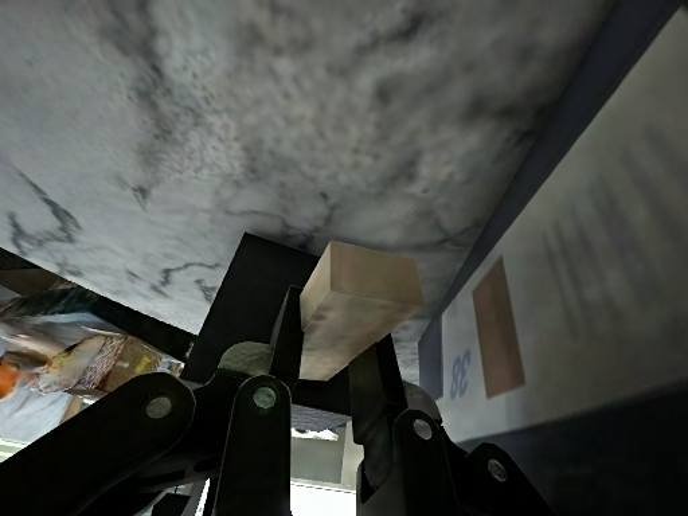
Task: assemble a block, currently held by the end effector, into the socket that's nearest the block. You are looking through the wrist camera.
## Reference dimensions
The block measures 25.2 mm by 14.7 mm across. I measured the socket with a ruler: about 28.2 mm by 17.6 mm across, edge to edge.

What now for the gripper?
Turn the block 9° clockwise, as seen from its rear end. Then slide it straight in.
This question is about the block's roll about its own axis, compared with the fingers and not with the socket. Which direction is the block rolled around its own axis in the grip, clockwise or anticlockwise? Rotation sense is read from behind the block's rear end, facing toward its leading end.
Anticlockwise
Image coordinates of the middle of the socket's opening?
[297, 366]
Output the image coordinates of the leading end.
[300, 361]
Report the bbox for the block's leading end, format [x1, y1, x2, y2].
[269, 342, 327, 381]
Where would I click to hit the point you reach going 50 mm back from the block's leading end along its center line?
[341, 314]
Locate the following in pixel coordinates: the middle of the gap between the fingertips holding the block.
[329, 318]
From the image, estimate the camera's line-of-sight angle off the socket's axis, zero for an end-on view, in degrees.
21°
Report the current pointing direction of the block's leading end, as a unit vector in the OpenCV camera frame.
[-0.37, 0.56, 0.74]
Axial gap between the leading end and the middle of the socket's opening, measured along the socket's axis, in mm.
5.0 mm
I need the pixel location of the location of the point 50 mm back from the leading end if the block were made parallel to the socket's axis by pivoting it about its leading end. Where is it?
[341, 314]
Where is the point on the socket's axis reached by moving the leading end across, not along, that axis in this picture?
[300, 362]
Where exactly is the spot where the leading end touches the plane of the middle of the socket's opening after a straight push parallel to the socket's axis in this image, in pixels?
[297, 365]
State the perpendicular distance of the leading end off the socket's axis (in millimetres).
0.5 mm
